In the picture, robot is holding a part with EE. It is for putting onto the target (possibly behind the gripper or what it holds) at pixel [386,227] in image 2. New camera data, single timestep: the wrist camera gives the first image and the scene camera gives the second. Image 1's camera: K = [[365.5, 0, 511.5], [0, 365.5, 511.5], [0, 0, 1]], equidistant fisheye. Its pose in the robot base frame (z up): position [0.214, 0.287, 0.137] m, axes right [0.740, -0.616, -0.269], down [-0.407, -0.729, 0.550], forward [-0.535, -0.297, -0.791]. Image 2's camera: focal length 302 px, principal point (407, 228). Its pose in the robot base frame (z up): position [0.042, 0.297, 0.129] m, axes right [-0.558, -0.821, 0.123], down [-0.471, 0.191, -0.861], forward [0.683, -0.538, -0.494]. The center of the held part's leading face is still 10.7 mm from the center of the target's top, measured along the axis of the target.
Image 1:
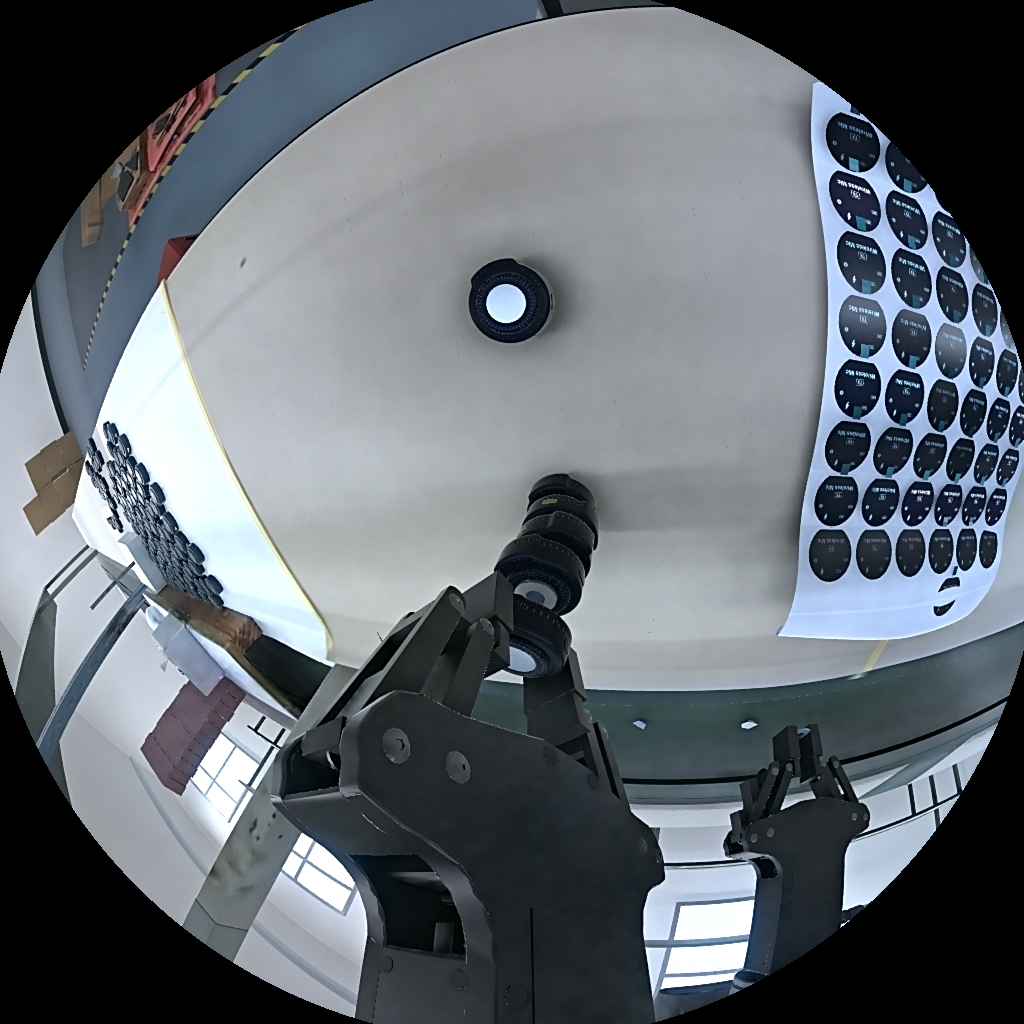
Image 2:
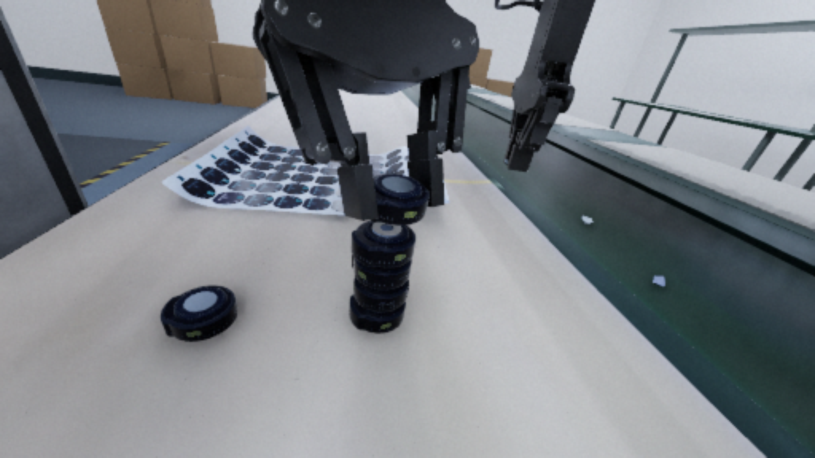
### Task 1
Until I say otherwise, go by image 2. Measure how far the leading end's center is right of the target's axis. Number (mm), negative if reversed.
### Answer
2
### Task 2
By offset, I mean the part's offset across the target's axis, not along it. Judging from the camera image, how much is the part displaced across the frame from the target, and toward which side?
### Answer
2 mm toward the right
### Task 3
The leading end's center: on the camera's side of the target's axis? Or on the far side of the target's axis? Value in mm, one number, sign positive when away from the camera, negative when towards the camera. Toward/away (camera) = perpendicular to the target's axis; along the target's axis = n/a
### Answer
-1
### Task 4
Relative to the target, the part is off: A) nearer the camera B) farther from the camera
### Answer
A
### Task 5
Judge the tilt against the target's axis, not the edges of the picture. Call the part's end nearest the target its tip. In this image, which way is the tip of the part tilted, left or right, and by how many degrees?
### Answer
Left, 3 degrees
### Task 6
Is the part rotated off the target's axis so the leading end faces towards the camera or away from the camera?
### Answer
Away
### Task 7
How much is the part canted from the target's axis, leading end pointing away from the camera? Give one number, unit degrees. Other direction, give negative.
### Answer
5
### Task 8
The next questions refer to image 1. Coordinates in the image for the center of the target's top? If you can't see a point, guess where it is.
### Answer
(534, 598)
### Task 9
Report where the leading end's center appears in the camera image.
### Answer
(525, 625)
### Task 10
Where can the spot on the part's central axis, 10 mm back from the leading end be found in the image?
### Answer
(514, 651)
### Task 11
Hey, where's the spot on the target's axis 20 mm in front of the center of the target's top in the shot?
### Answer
(519, 646)
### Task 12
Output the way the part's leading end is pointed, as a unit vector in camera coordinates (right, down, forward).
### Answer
[0.35, -0.58, 0.74]
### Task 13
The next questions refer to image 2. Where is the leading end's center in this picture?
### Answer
(392, 207)
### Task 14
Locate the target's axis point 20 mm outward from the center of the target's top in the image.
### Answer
(390, 188)
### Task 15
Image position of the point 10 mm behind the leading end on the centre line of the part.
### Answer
(395, 188)
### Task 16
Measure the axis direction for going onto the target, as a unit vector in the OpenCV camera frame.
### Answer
[-0.12, 0.86, 0.49]
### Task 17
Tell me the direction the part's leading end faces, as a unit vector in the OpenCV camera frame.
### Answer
[-0.17, 0.81, 0.56]
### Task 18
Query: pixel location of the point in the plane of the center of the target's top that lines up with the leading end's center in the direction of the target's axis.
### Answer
(390, 228)
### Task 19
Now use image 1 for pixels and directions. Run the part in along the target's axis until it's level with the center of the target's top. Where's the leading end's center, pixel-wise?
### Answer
(533, 601)
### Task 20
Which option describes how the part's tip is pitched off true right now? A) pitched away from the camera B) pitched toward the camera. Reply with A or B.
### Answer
B
